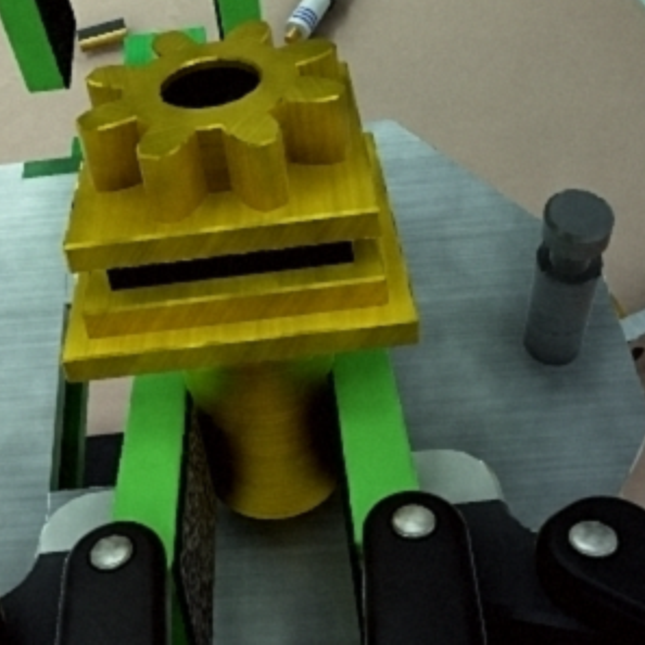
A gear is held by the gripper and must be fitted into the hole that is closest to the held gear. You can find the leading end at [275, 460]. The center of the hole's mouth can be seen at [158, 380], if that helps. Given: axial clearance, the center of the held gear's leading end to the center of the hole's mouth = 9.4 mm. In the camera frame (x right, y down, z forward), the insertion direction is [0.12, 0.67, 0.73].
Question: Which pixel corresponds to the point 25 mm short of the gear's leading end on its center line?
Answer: [255, 341]
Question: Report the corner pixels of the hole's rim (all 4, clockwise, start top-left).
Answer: [65, 303], [254, 283], [267, 470], [50, 491]
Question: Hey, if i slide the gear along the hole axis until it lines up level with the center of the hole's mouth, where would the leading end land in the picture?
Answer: [281, 484]
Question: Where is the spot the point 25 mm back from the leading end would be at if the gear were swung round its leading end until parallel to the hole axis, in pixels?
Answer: [259, 383]
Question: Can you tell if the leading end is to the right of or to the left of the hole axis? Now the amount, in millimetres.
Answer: 15 mm right
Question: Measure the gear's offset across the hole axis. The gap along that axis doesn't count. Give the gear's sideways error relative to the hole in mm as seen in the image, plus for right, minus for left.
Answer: +15 mm
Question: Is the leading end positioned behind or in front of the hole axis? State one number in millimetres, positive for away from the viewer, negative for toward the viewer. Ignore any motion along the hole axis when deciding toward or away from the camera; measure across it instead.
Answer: -25
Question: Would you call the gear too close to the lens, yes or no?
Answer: Yes
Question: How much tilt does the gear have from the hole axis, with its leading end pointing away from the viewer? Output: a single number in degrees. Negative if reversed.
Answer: -16
